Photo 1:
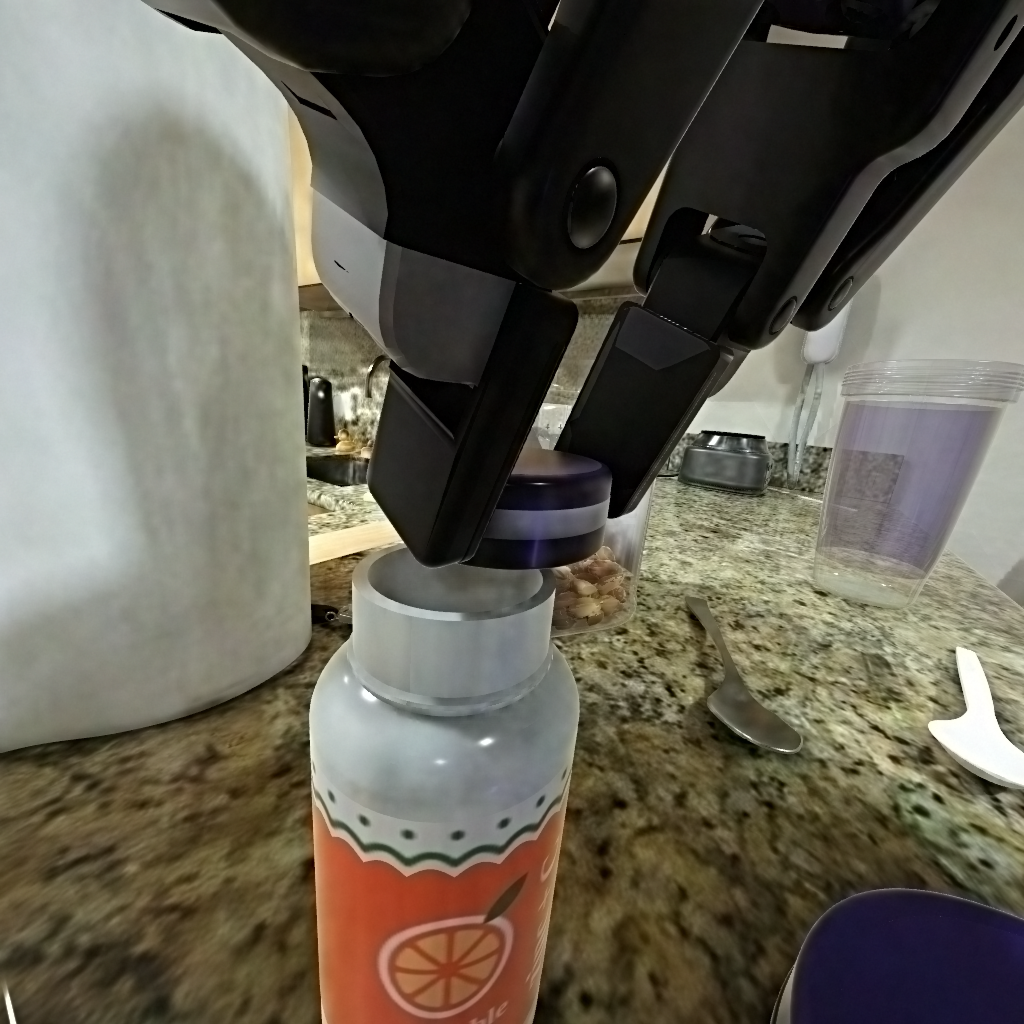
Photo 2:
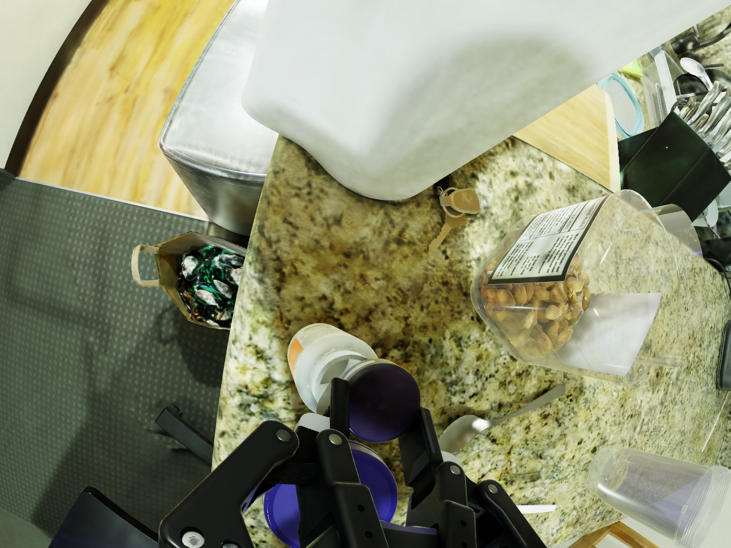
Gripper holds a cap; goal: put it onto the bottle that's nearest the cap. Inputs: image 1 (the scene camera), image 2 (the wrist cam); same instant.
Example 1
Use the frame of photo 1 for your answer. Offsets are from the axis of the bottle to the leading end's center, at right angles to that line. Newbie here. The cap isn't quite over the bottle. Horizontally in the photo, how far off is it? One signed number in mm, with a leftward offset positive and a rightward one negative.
-7.7 mm

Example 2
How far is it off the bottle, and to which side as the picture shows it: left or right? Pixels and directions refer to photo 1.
7.7 mm to the right
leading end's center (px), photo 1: (501, 530)
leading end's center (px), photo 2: (373, 396)
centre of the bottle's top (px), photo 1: (457, 570)
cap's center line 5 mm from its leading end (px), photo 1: (503, 506)
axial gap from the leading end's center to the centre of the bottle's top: 5.7 mm

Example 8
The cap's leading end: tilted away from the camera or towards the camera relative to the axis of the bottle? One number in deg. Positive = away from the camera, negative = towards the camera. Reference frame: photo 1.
1

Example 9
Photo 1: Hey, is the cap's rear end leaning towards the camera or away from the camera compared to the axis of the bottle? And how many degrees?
1° towards
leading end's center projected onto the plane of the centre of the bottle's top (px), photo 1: (499, 557)
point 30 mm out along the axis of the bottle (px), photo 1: (467, 400)
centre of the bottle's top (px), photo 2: (349, 388)
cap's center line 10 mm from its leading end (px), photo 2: (379, 402)

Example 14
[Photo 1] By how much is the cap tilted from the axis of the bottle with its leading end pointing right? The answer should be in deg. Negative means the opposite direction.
1

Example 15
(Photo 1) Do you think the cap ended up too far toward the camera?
No
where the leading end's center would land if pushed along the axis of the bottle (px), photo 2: (370, 393)
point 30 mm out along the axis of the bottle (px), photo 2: (366, 406)
